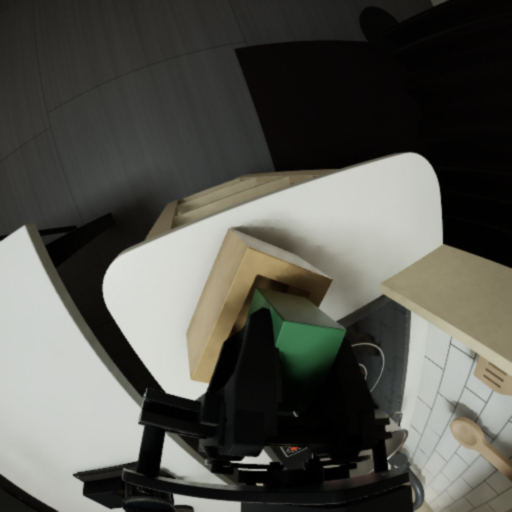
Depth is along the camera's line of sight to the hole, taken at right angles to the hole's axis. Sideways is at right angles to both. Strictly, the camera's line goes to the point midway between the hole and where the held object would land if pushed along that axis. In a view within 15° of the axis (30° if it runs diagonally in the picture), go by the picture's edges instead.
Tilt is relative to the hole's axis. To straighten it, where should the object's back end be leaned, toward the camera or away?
It should be leaned away from the camera.
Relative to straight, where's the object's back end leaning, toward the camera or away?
It's leaning toward the camera.
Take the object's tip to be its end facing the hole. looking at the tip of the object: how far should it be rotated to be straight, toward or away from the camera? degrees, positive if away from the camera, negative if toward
-7°
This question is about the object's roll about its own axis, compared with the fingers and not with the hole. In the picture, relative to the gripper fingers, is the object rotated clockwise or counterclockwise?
It's rotated counterclockwise.
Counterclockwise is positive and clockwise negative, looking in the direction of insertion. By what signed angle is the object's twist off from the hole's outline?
+6°
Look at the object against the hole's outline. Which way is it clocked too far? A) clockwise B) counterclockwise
B
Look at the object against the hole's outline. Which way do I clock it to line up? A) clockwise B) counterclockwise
A
